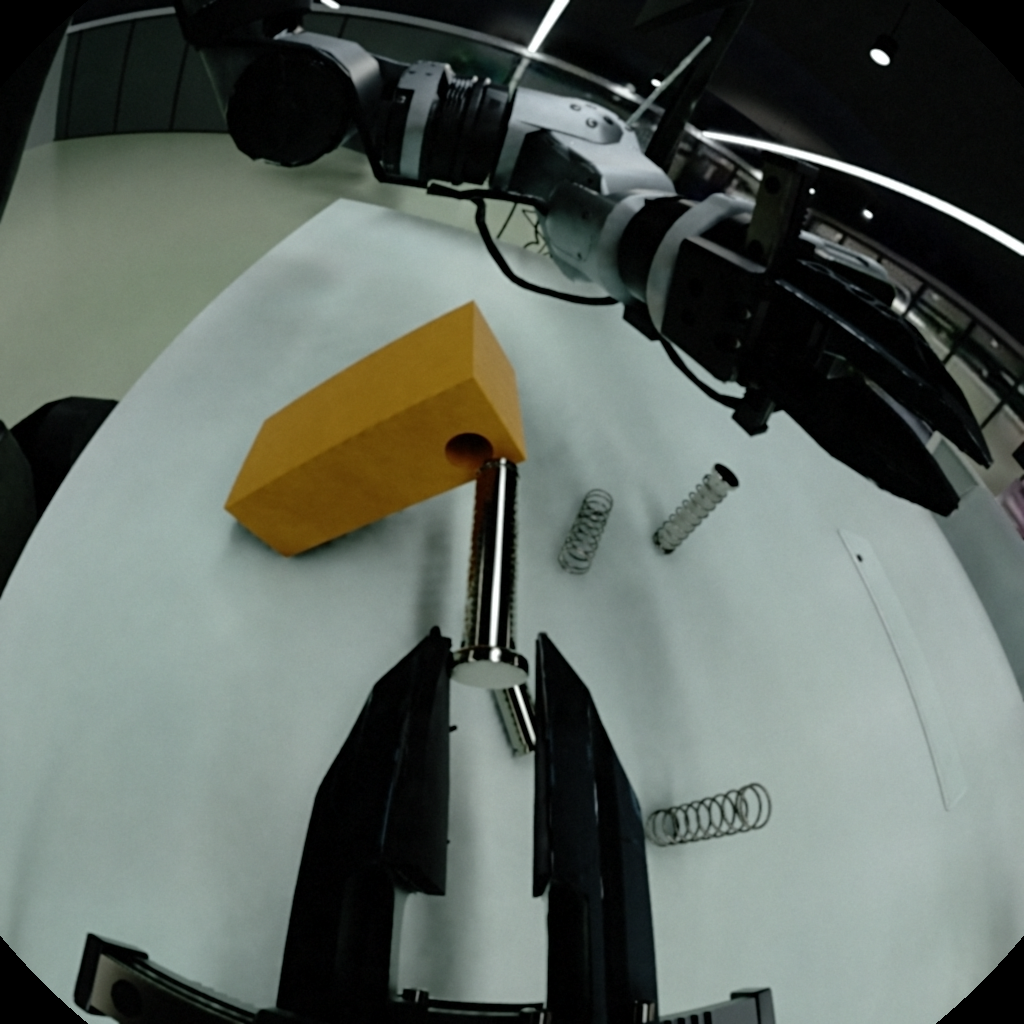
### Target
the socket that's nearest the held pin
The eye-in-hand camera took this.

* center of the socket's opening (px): (468, 452)
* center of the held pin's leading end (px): (498, 472)
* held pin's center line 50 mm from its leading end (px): (489, 640)
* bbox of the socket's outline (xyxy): [444, 432, 493, 469]
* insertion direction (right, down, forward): [-0.06, -0.75, 0.66]
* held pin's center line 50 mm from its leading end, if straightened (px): (509, 639)
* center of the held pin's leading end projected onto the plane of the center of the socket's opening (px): (497, 458)

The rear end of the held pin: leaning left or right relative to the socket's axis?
left

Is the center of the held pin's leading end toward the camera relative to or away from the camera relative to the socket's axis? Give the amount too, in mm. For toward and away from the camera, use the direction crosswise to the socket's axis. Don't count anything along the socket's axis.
away, 2.7 mm

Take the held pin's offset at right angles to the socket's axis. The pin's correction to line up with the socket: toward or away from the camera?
Toward
